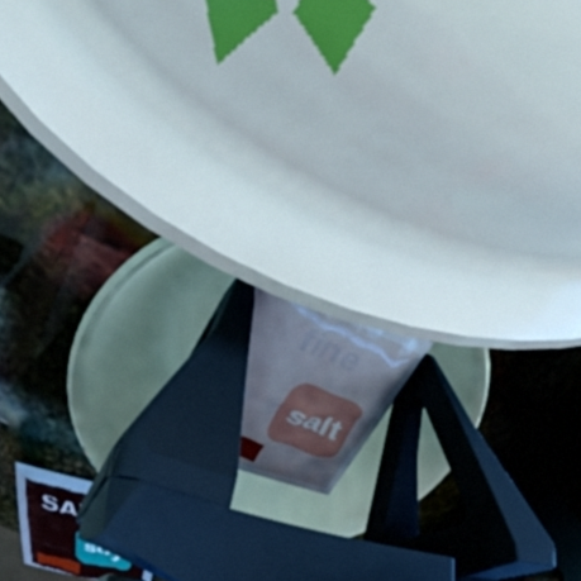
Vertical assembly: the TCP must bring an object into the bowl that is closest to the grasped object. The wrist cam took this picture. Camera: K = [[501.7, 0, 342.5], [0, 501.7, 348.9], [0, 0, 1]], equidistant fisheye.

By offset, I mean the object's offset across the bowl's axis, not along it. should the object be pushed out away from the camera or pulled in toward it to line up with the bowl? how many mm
pushed out away from the camera, 20.9 mm
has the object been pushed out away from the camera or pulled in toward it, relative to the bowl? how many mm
pulled in toward the camera, 20.9 mm
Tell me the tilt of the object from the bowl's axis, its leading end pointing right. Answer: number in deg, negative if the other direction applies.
-3.8
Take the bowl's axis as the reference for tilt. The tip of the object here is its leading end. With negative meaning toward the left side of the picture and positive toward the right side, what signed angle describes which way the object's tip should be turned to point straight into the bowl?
+3.8°
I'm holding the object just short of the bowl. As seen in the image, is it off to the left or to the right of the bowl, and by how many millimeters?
To the right, 5.7 mm
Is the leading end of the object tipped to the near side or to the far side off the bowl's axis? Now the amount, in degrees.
3.8 degrees to the far side
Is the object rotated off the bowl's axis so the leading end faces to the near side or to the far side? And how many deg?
3.8 degrees to the far side
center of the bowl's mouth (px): (284, 423)
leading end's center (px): (296, 395)
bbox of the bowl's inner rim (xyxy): [75, 217, 483, 548]
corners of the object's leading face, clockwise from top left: (256, 257), (433, 342), (328, 495), (163, 445)
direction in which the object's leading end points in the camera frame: [-0.23, -0.46, 0.86]
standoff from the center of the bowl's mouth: 11.7 mm
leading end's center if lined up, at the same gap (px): (286, 445)
